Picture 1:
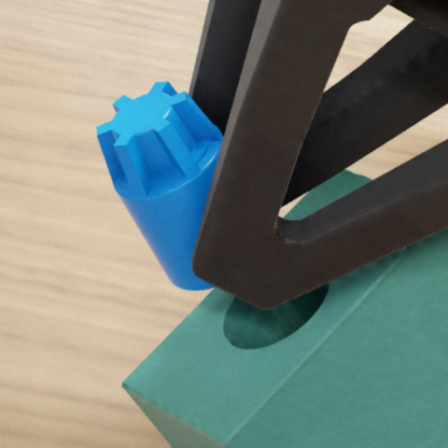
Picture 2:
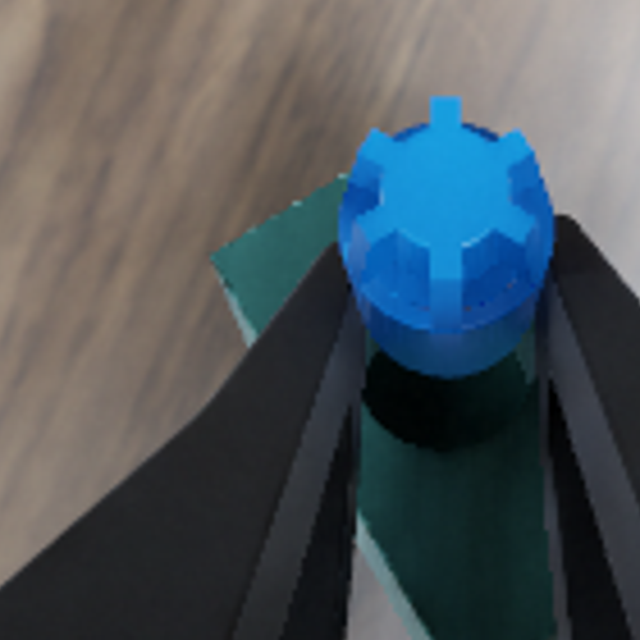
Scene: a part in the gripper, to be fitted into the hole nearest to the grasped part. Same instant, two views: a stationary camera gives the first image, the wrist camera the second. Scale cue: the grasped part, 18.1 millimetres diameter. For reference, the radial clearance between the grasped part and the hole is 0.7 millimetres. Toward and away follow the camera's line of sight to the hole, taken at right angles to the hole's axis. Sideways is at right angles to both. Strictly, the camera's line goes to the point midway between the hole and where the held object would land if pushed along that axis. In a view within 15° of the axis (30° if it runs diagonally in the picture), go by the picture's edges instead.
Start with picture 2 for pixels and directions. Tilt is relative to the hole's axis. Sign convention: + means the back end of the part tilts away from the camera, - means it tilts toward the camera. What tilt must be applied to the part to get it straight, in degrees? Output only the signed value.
+6.7

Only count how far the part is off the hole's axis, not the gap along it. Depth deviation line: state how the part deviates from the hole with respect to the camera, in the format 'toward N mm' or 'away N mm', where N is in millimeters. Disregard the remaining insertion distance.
away 2.5 mm

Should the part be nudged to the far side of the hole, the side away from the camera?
No

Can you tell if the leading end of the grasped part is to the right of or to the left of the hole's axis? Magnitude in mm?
right, 0.6 mm

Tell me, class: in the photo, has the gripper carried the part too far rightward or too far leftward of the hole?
It has carried it too far rightward.
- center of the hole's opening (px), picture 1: [276, 302]
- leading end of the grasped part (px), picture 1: [219, 252]
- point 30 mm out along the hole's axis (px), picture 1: [176, 170]
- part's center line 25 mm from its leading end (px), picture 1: [151, 131]
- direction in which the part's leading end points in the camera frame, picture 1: [0.37, 0.75, 0.55]
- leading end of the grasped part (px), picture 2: [447, 283]
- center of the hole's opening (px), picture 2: [443, 353]
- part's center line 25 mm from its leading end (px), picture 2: [446, 200]
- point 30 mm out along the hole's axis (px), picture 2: [438, 236]
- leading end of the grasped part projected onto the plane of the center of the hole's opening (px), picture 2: [448, 329]
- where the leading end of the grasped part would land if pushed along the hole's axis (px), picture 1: [262, 307]
